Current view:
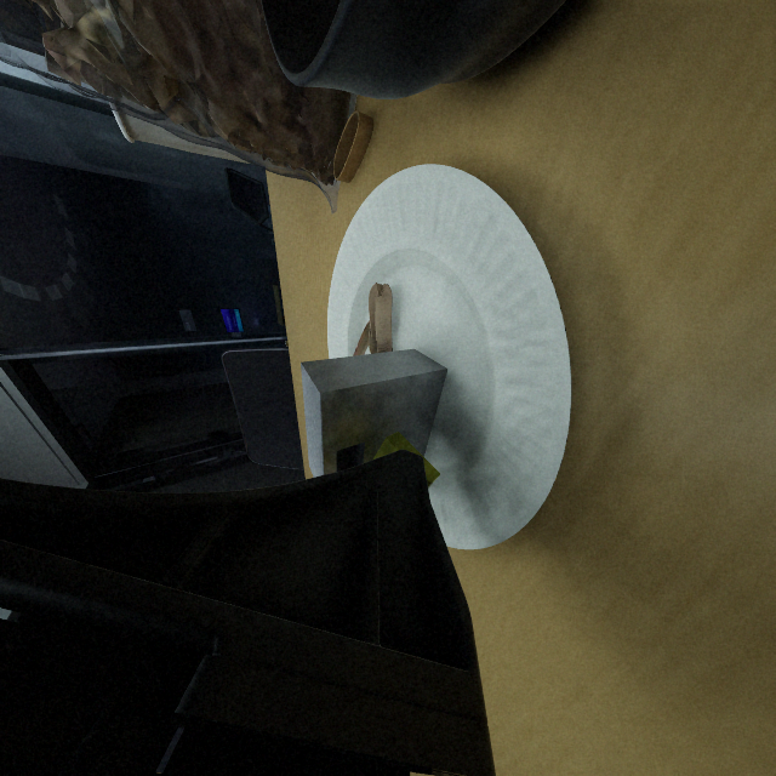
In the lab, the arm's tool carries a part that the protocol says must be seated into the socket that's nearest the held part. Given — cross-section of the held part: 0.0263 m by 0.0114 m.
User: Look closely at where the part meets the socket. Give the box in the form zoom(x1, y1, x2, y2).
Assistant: zoom(270, 360, 450, 540)
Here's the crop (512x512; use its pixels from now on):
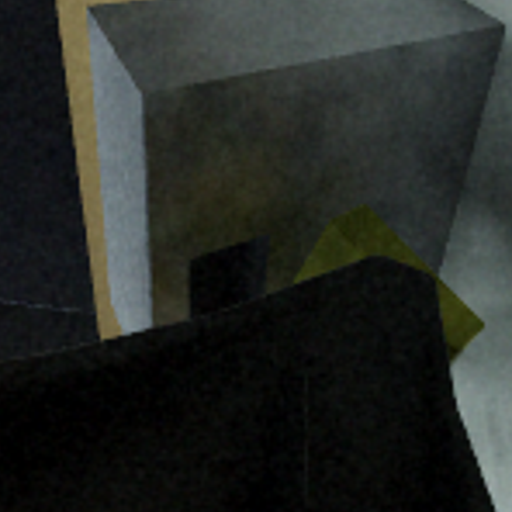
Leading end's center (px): (321, 253)
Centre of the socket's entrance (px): (228, 302)
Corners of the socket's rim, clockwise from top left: (188, 259), (270, 232), (260, 338), (188, 369)
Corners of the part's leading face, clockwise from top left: (330, 217), (366, 200), (313, 284), (277, 304)
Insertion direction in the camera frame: [-0.52, -0.48, 0.71]
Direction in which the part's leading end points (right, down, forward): [-0.66, -0.61, 0.43]
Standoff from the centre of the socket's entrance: 4.9 mm
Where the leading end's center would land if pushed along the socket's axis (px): (309, 237)

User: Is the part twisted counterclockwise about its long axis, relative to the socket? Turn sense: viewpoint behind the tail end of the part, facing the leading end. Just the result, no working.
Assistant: No

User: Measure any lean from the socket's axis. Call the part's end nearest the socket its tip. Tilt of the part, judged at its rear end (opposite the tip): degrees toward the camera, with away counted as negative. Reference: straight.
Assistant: -18°

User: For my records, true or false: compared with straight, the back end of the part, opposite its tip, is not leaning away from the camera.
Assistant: False

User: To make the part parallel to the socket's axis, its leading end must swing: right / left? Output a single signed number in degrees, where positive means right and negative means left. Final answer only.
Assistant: 6

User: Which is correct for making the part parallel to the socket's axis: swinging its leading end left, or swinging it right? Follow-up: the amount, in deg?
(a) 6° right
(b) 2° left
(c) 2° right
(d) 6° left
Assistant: a

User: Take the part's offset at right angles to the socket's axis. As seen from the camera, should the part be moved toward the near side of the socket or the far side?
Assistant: far

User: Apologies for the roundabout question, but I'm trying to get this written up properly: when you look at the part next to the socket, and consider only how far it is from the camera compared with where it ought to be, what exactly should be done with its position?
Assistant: Move it farther from the camera
